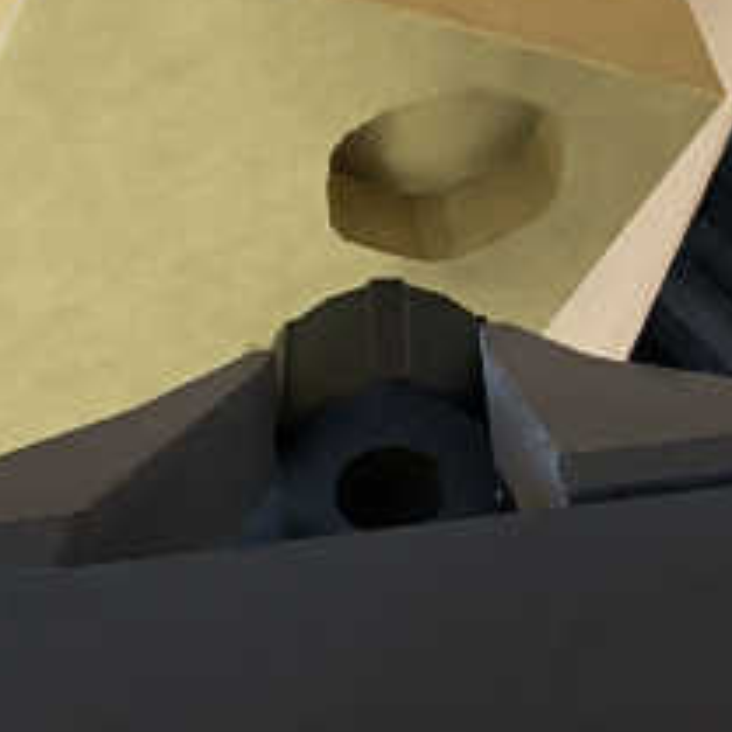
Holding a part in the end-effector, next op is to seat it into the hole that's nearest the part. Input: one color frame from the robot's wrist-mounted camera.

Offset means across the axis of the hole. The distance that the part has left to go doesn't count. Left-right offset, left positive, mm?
10 mm
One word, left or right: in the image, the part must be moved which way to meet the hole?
right
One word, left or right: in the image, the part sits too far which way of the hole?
left
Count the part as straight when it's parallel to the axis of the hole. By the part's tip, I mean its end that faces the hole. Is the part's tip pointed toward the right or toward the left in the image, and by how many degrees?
Toward the right, 5.3°
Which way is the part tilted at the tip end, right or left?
Right
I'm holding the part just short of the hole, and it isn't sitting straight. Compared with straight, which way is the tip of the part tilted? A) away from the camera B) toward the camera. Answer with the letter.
A
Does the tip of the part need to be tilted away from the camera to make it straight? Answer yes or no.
no
